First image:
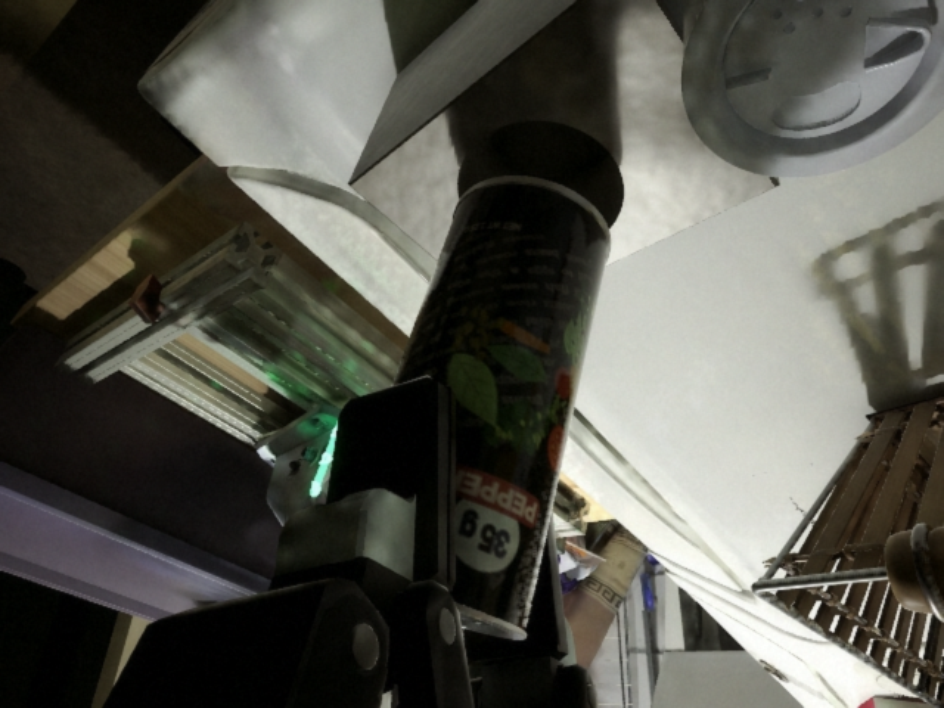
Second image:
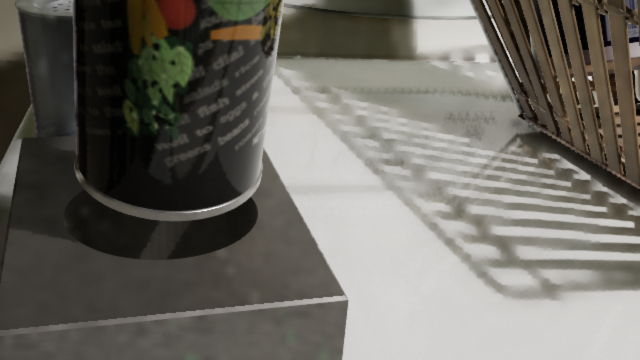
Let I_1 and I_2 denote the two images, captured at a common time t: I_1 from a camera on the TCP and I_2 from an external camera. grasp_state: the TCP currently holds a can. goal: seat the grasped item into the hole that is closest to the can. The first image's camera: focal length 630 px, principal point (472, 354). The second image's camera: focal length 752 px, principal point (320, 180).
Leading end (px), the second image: (170, 165)
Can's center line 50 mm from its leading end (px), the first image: (479, 409)
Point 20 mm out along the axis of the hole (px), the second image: (161, 128)
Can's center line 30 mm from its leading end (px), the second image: (177, 40)
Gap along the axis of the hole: 12.0 mm
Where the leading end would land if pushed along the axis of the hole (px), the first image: (536, 202)
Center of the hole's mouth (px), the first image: (538, 195)
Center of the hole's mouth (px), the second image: (163, 210)
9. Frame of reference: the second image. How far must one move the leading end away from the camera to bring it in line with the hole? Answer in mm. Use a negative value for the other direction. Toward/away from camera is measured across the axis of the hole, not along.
1.9
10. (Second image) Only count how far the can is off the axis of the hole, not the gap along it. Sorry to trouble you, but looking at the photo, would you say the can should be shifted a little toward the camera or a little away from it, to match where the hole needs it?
away
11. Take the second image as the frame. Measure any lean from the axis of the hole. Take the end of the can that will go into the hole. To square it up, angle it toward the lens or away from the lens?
Toward the lens
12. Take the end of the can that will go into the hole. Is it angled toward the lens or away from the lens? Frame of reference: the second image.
Away from the lens
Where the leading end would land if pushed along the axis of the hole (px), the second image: (170, 214)
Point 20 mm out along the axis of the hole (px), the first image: (530, 248)
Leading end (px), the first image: (531, 233)
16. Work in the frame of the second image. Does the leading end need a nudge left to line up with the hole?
Yes
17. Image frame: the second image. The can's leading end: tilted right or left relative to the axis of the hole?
Left
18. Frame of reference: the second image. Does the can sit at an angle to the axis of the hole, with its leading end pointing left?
Yes
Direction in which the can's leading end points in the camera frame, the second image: [-0.16, 0.82, 0.55]
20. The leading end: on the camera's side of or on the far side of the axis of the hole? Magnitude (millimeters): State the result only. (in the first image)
Far side, 2.5 mm
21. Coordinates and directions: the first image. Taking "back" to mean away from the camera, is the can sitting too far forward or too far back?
too far back
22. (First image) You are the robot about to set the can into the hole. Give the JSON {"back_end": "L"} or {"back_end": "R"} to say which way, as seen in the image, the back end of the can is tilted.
{"back_end": "L"}
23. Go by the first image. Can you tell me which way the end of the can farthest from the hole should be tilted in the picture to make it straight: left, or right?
Right
